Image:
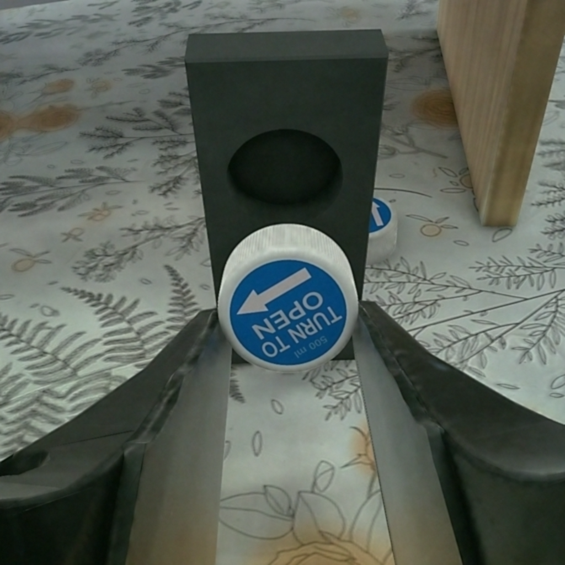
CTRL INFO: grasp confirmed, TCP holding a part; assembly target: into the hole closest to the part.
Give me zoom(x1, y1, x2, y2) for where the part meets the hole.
zoom(130, 110, 450, 430)
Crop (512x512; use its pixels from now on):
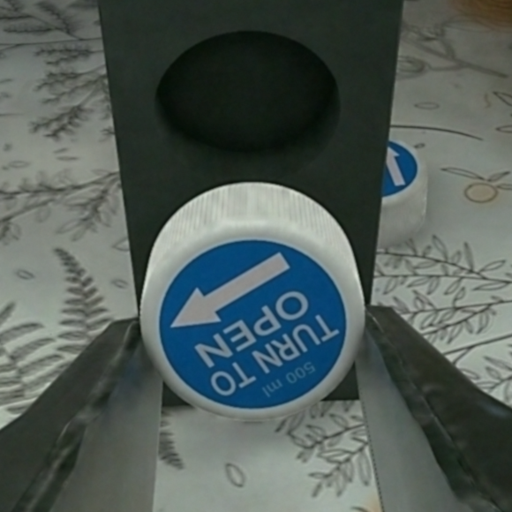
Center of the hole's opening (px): x=247, y=112
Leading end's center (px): x=251, y=280
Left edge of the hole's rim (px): x=154, y=117
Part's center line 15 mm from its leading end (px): x=252, y=325
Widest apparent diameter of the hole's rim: 187 px
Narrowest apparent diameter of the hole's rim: 152 px
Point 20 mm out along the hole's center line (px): x=251, y=189
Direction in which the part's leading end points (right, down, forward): [0.00, -0.39, 0.92]
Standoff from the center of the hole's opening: 37.0 mm
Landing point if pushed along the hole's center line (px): x=244, y=126
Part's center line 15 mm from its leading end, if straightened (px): x=255, y=360
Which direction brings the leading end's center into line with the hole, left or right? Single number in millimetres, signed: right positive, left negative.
+0.5
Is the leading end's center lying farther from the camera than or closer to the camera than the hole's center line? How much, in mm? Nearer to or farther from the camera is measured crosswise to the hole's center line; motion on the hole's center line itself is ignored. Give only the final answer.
Farther, 2.8 mm
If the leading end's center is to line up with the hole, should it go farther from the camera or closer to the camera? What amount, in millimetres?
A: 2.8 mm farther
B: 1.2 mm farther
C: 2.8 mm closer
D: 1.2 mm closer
C
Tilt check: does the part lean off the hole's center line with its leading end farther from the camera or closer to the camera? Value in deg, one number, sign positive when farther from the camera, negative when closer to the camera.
+22
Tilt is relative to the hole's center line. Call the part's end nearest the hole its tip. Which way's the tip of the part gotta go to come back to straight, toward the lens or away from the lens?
Toward
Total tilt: 22 degrees
